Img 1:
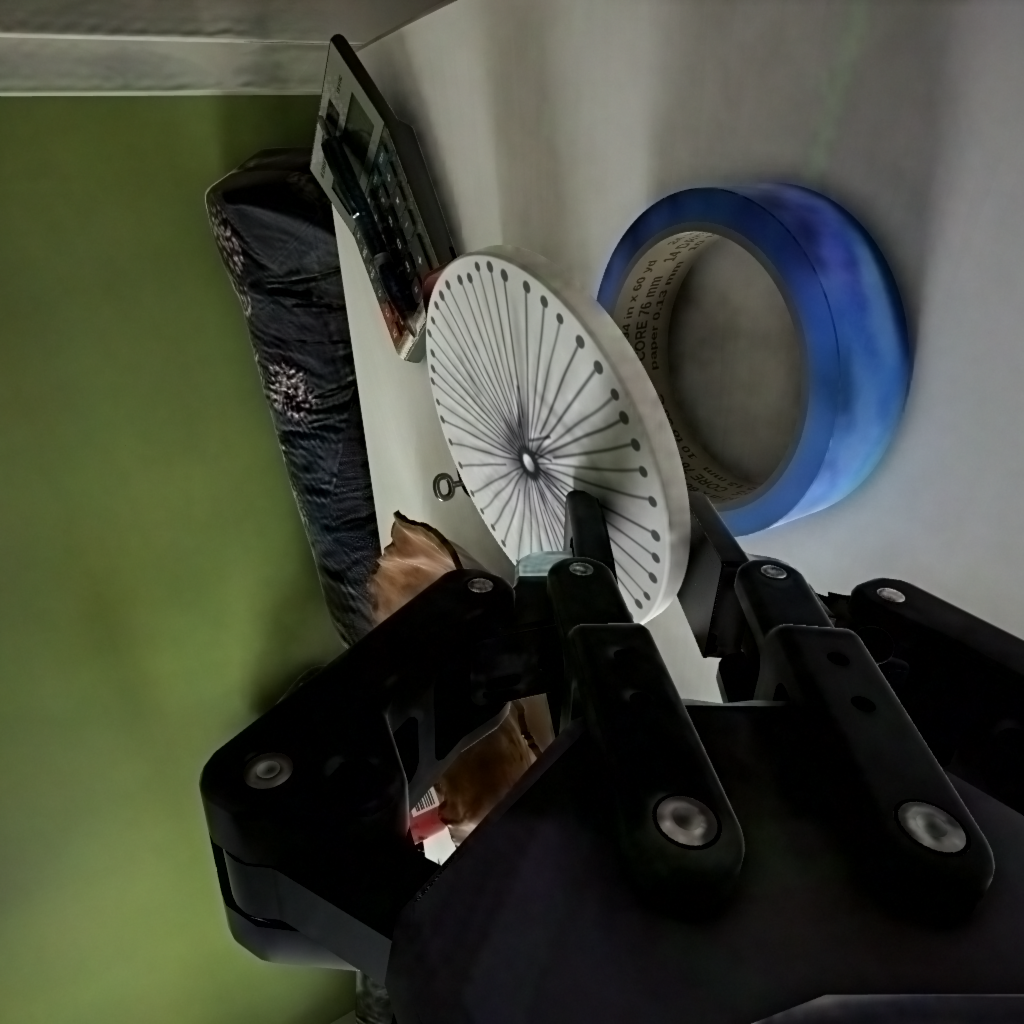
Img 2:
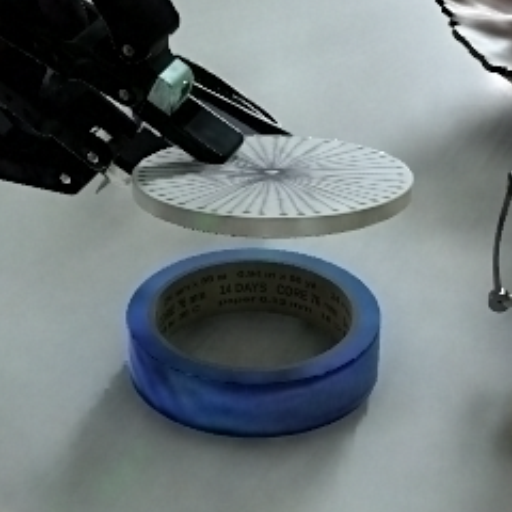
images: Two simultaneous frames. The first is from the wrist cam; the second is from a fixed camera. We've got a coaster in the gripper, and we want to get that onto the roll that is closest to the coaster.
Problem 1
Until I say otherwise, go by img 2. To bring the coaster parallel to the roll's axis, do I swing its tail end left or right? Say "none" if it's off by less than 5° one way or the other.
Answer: none
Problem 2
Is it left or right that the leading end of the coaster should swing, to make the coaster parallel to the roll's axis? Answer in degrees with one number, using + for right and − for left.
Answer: 0.4
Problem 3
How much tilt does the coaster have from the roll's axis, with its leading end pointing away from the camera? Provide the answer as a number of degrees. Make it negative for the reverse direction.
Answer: -10.5
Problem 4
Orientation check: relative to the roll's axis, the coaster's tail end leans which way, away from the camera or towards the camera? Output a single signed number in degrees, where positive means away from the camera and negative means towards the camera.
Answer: 10.5
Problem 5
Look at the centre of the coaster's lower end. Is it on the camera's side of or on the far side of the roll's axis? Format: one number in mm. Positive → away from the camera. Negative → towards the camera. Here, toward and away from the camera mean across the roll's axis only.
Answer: 10.0
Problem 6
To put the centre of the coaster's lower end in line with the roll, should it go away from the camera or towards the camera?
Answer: towards
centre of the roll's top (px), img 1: [689, 374]
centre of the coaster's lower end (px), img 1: [549, 445]
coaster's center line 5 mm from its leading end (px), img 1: [534, 452]
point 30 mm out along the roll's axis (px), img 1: [602, 393]
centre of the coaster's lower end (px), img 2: [271, 193]
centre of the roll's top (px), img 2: [253, 311]
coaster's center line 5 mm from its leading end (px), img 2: [271, 180]
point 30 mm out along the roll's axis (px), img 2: [253, 242]
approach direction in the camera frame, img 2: [0.02, 0.83, 0.56]
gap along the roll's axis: 45.2 mm
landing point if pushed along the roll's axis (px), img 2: [270, 297]
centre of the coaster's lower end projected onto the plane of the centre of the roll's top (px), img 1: [681, 412]
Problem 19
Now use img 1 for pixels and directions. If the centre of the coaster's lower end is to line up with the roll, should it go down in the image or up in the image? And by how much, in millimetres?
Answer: 10.1 mm up
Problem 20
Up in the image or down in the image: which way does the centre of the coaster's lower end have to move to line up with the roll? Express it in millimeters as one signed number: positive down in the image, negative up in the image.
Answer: -10.1
